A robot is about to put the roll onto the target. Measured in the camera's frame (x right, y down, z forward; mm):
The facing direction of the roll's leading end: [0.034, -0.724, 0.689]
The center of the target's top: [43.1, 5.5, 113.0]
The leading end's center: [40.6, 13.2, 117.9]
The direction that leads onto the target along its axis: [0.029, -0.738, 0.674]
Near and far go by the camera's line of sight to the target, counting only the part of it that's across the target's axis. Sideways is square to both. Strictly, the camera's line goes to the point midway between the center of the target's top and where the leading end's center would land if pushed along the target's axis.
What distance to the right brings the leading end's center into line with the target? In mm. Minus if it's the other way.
5.7

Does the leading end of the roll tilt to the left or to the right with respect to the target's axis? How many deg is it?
0°

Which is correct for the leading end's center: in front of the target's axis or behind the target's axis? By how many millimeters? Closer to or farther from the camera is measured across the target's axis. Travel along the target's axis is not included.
7.1 mm behind

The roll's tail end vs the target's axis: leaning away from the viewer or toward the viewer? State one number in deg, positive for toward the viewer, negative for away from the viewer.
1
